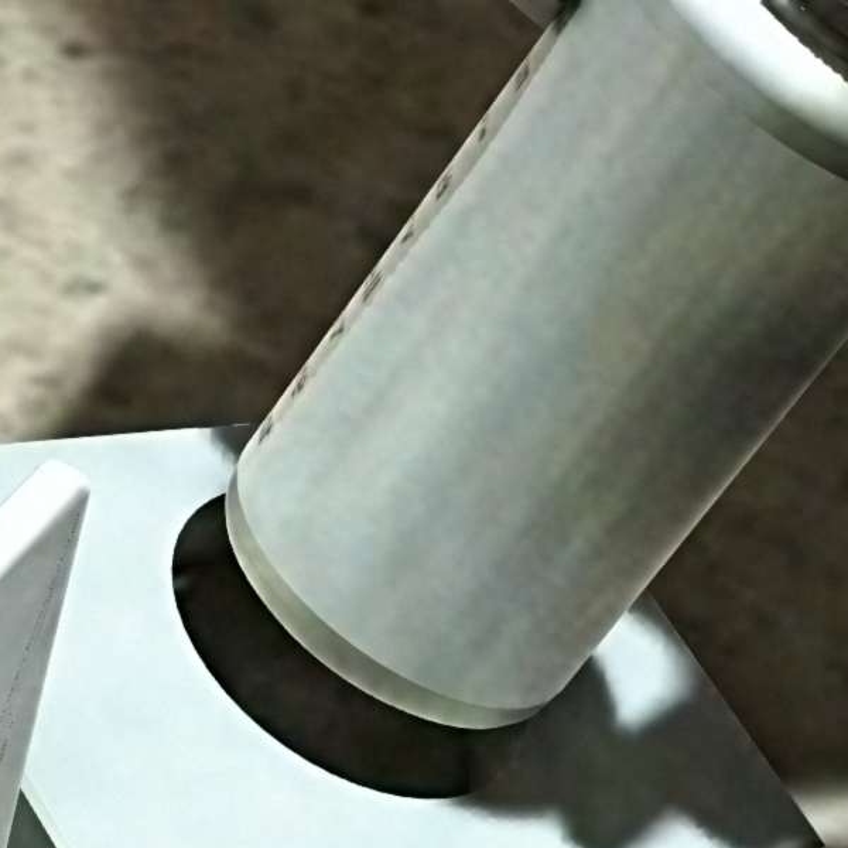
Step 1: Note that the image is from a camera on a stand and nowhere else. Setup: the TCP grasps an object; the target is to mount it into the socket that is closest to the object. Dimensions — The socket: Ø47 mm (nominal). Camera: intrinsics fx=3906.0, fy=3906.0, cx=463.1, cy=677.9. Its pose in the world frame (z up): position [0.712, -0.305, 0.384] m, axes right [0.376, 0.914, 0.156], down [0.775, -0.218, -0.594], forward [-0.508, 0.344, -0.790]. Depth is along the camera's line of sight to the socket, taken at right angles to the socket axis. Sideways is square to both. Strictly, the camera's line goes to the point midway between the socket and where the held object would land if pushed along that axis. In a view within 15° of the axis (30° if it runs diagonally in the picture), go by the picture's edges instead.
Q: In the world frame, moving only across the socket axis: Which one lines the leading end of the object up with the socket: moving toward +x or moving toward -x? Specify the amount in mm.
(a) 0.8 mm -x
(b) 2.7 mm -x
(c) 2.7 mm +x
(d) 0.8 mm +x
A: c

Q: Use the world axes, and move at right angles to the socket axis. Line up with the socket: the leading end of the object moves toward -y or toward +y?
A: -y

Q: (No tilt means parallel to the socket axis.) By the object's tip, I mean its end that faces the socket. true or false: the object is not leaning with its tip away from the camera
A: true

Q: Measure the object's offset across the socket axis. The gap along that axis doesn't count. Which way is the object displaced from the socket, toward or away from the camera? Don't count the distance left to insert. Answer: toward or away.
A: away

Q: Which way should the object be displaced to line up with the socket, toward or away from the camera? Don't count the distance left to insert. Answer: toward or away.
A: toward

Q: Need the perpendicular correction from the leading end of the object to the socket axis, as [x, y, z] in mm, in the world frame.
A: [2.7, -2.5, 1.1]

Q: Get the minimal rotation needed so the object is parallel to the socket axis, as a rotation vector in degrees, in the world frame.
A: [6, 4, -2]

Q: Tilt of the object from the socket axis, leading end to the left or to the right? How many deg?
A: 0 degrees

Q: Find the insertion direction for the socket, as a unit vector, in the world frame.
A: [0.00, -0.39, -0.92]
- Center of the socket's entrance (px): [352, 638]
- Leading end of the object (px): [380, 599]
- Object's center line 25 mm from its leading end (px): [498, 445]
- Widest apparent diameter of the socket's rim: 406 px
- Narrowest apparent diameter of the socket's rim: 242 px
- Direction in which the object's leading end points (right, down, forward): [-0.54, 0.69, 0.49]
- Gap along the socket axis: 4.0 mm
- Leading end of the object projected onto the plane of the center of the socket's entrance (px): [363, 621]
